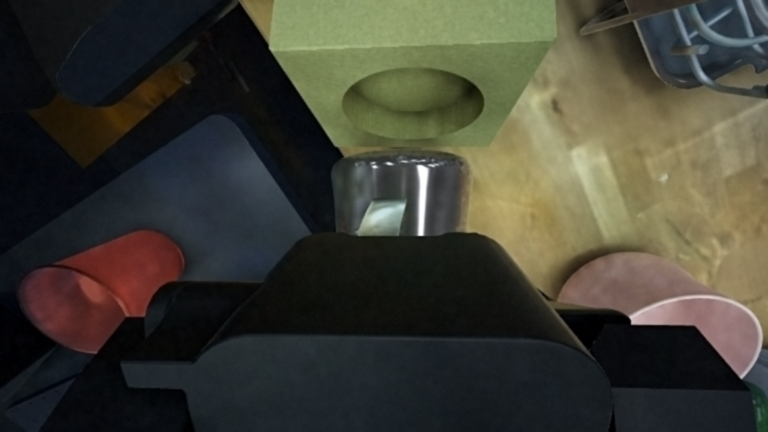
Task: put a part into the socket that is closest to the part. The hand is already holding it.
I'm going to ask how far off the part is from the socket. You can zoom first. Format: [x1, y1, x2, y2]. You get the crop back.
[210, 0, 550, 340]
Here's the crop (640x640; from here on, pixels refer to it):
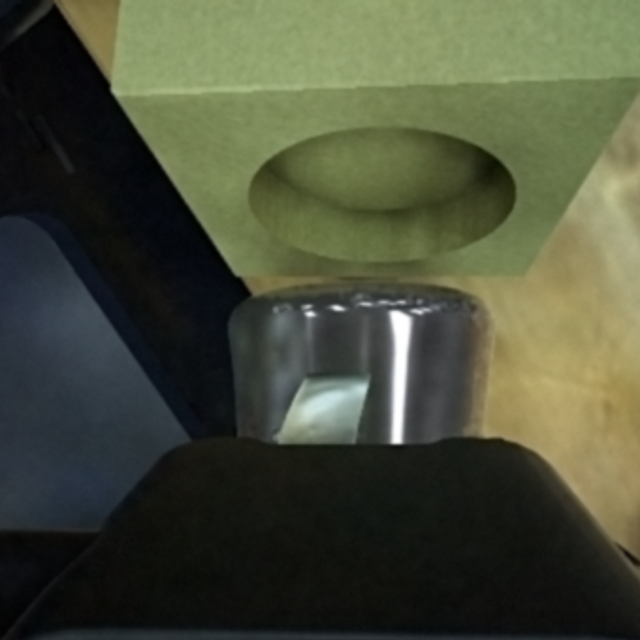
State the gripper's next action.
Swing the part's tail end 9 degrees to the near side, pivoting on its leading end. Move the part 4.8 mm right and 3.1 mm to the far side. Then slide it straight in.
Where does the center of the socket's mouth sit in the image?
(379, 209)
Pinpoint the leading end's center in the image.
(360, 303)
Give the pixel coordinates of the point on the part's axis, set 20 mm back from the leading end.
(360, 371)
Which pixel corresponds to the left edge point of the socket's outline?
(250, 209)
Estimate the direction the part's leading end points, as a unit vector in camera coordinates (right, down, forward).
[0.00, -1.00, 0.00]
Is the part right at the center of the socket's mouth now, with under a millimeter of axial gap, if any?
no
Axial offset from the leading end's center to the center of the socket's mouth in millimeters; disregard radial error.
31.2 mm
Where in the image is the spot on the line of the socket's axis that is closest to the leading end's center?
(376, 306)
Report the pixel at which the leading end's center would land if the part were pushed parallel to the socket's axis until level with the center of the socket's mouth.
(363, 204)
